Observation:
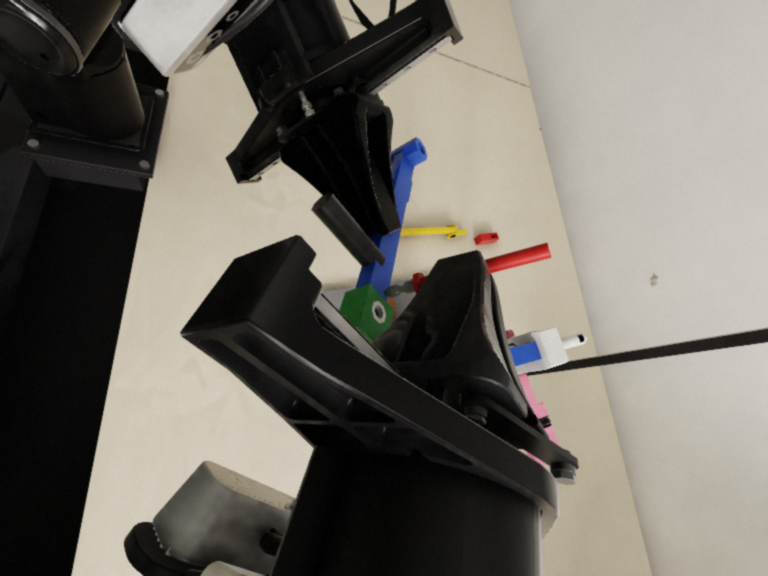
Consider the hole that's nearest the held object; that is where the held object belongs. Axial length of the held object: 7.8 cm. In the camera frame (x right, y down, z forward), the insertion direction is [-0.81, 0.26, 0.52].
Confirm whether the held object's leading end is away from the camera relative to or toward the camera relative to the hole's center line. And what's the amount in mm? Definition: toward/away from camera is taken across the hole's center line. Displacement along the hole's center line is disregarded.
away, 5.5 mm

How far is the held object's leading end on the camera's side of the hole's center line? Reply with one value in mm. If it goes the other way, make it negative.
-5.5

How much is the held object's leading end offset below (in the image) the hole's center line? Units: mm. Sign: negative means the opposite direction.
-8.1

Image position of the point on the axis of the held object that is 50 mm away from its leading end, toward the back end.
(481, 268)

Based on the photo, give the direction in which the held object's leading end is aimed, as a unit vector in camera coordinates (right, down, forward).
[-0.84, 0.23, 0.49]

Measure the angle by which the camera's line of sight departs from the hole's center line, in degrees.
56.5°

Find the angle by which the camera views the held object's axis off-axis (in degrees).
60.4°

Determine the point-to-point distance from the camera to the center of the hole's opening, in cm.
17.5 cm

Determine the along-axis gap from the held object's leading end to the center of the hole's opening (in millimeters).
3.2 mm

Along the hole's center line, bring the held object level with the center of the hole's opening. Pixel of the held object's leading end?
(380, 295)

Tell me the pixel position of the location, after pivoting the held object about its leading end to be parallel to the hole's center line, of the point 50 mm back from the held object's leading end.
(479, 264)
